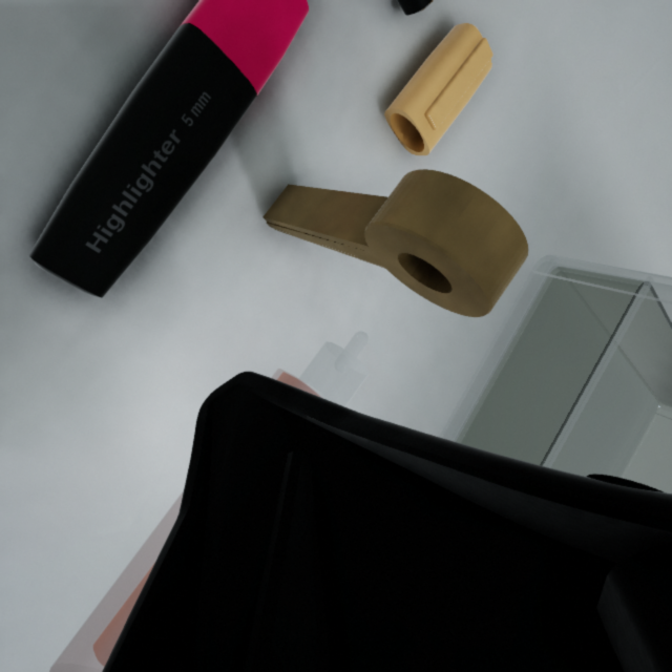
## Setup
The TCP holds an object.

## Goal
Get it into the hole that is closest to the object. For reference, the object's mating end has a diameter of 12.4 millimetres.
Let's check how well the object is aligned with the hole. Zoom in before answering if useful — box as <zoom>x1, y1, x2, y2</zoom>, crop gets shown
<zoom>320, 160, 540, 380</zoom>
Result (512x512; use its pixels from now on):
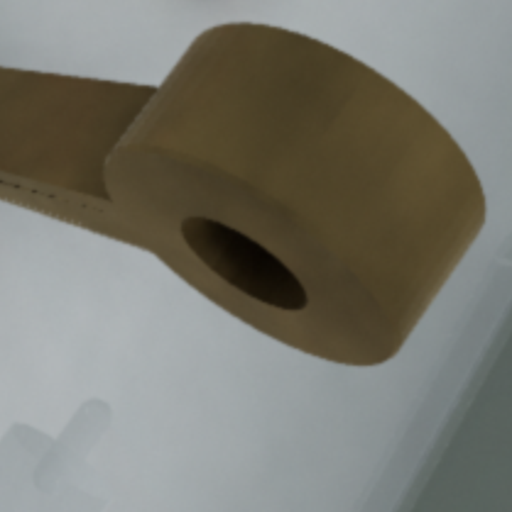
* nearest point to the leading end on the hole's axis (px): (134, 415)
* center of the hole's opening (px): (242, 264)

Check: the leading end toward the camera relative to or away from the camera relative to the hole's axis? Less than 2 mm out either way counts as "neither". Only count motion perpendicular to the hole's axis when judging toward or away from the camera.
away

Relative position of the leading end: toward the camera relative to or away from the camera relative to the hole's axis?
away

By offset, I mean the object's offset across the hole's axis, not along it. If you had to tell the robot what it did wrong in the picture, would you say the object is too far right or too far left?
I'd say it's too far left.

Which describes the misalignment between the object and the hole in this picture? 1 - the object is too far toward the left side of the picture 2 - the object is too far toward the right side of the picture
1
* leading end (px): (105, 402)
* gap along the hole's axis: 18.8 mm
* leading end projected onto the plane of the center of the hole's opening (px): (210, 256)

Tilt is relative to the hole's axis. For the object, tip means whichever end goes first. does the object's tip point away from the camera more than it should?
yes
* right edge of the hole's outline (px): (305, 307)
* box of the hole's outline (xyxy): [180, 216, 306, 310]
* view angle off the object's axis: 73°
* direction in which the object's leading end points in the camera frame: [0.58, -0.77, 0.26]
